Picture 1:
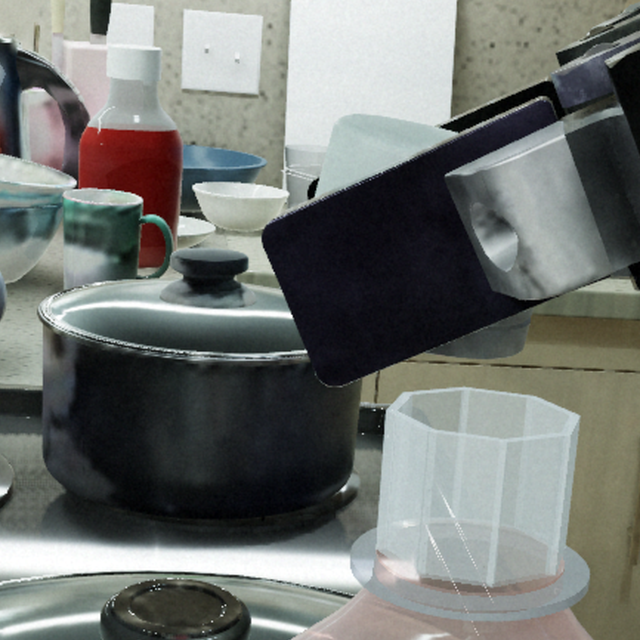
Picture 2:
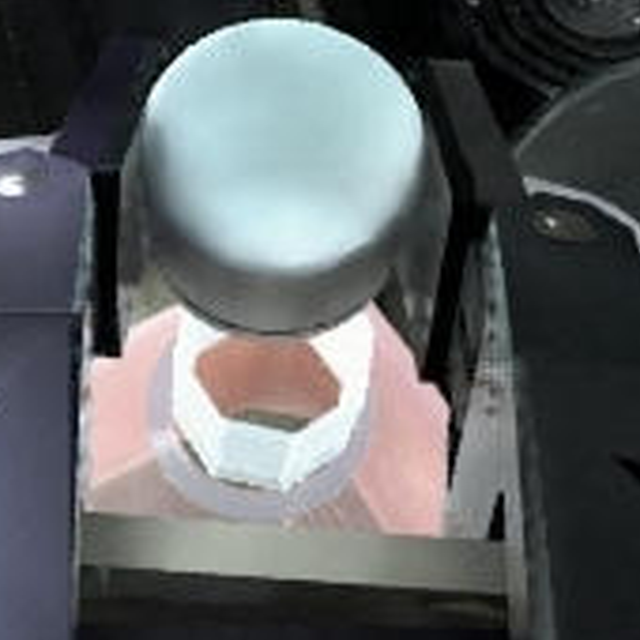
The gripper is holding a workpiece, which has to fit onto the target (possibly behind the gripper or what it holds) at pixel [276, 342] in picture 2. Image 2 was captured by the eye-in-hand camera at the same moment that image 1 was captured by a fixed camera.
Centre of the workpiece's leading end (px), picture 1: [406, 319]
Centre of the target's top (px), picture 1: [483, 411]
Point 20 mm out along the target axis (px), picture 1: [498, 264]
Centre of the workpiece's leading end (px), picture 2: [274, 219]
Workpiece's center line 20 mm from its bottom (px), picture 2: [283, 152]
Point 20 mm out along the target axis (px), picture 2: [290, 270]
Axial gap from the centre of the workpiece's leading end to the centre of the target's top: 12 mm
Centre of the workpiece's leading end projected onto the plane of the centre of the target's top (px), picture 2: [267, 263]
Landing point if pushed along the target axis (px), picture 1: [399, 405]
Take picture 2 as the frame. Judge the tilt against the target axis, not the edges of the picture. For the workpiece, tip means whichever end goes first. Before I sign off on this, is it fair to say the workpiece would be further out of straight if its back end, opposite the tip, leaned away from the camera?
No
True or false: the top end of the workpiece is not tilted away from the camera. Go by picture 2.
True
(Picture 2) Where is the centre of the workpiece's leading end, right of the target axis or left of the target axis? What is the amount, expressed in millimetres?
Left, 3 mm
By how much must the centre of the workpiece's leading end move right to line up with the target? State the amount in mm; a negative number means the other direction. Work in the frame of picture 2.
+3
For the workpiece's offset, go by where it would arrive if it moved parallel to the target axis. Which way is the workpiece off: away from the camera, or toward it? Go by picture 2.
away
